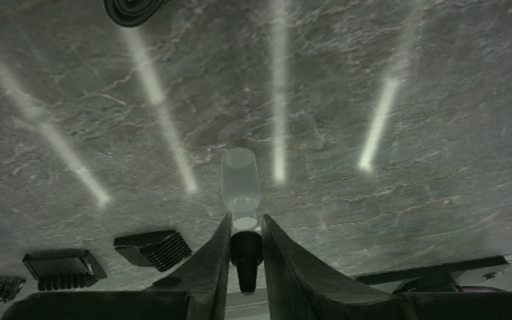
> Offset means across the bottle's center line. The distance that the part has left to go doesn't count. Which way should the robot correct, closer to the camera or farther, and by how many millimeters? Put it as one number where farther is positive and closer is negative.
-4.7 mm
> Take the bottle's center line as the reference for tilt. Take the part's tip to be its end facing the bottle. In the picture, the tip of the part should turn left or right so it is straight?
left
